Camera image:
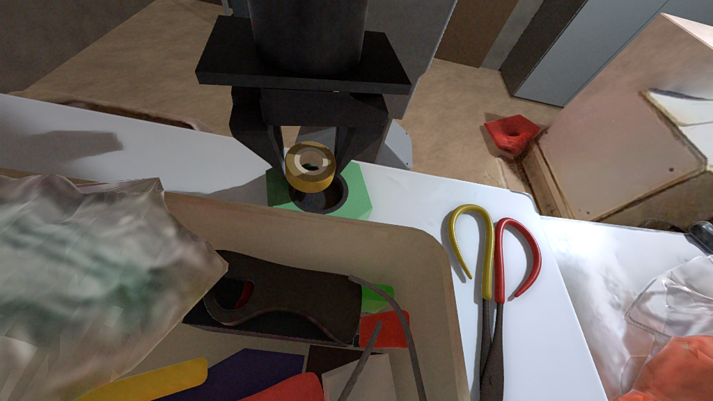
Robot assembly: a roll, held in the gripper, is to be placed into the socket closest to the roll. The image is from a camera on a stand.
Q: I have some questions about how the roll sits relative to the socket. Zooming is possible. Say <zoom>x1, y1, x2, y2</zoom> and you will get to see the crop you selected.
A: <zoom>250, 120, 370, 240</zoom>
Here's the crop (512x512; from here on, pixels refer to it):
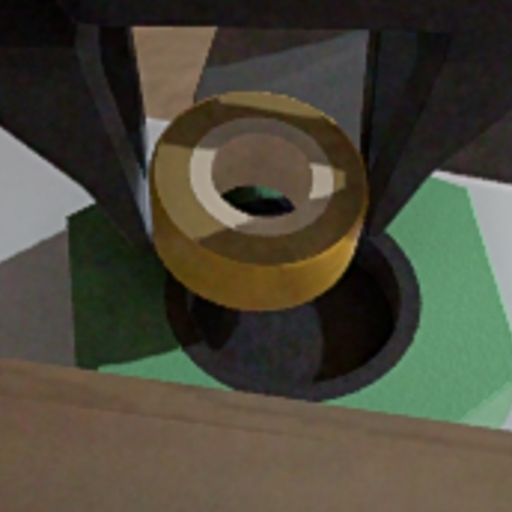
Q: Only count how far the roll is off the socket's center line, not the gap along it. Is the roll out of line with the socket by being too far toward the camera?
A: No
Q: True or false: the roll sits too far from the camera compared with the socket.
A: True
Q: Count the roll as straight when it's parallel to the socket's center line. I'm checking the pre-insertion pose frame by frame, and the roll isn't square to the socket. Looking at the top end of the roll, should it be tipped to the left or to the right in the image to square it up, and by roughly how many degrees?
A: To the left, about 4°
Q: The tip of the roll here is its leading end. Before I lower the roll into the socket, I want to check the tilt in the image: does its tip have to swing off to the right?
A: Yes
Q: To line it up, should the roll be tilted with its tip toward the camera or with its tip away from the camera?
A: Tilt it 7° with its tip toward the camera.
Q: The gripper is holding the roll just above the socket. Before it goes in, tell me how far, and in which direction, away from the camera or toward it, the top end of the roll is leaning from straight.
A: 7 degrees, toward the camera
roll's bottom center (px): (254, 224)
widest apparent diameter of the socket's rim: 214 px
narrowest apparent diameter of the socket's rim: 171 px
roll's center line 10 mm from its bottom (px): (258, 198)
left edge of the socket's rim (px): (186, 287)
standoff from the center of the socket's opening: 6 mm
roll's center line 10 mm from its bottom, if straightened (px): (255, 193)
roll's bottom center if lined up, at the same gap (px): (296, 277)
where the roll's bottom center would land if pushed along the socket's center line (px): (254, 240)
